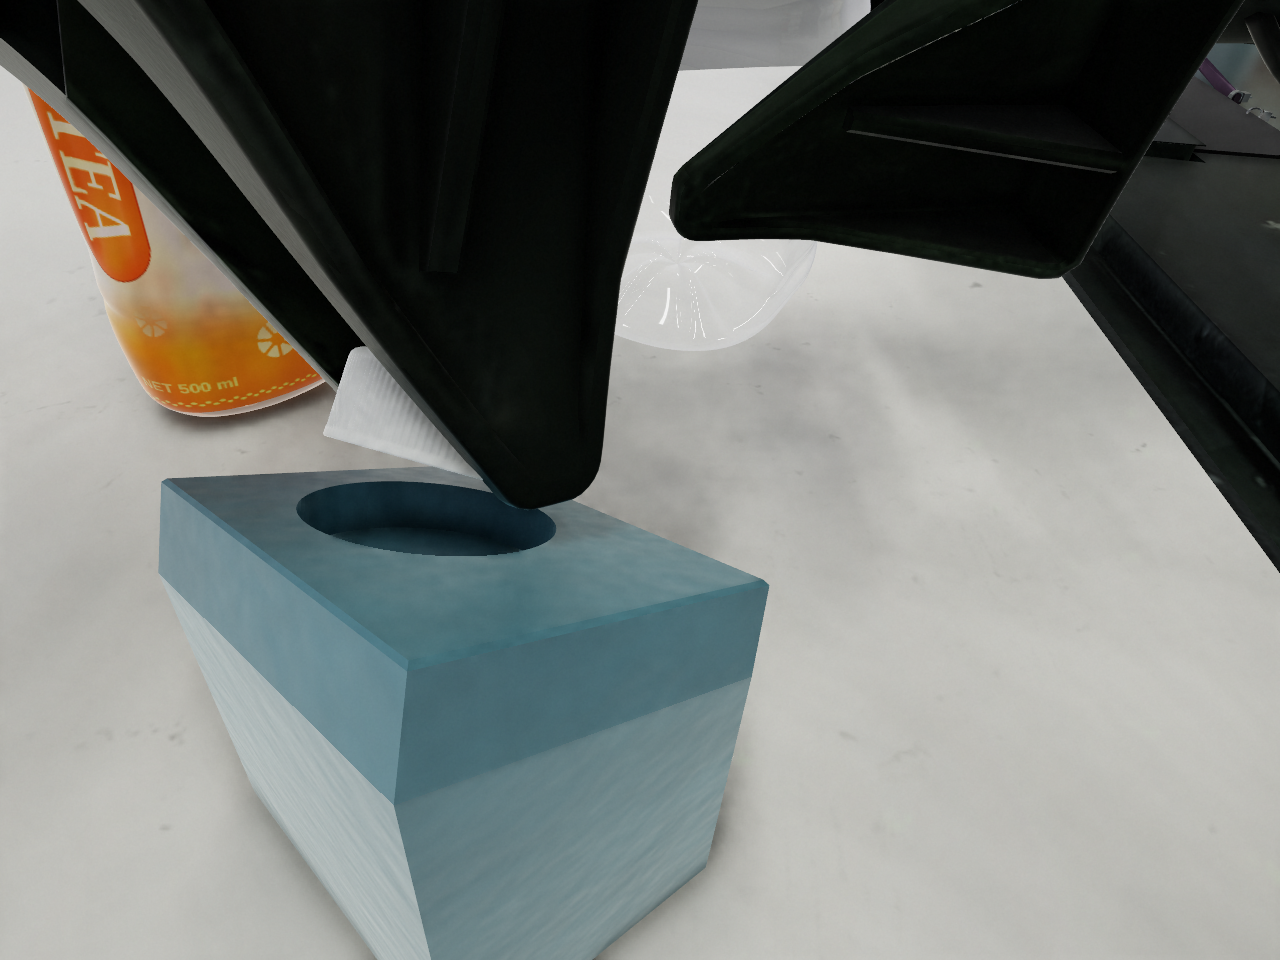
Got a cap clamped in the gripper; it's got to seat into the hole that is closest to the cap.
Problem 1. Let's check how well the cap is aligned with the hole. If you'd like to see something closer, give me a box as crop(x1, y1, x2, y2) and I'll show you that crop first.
crop(120, 340, 660, 880)
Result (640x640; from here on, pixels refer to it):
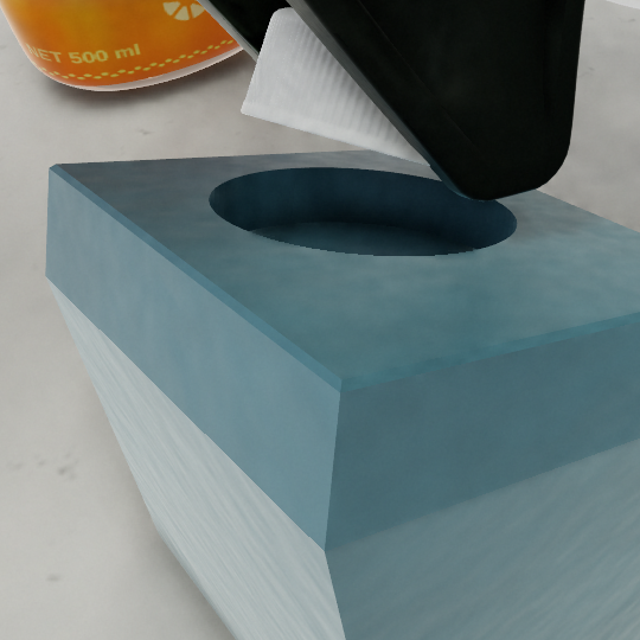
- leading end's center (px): (373, 149)
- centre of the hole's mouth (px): (368, 206)
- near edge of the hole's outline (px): (364, 254)
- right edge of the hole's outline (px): (516, 219)
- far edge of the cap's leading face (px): (369, 148)
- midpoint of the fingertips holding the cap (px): (364, 148)
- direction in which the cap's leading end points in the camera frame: [-0.27, 0.96, -0.04]
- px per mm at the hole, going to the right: 8.8
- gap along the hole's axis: 6.6 mm
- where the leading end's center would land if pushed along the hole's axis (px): (368, 204)
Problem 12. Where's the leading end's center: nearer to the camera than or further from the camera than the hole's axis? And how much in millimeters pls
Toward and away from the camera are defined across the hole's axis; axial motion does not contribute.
0.9 mm further
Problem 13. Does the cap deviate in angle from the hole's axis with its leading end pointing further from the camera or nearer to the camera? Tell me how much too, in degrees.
13° nearer
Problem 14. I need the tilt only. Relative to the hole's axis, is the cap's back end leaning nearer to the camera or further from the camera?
further
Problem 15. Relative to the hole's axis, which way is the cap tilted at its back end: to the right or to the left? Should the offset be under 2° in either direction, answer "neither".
right
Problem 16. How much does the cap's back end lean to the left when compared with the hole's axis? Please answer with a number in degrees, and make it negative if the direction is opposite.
-10
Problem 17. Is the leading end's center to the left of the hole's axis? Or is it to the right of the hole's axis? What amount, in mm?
0.1 mm left
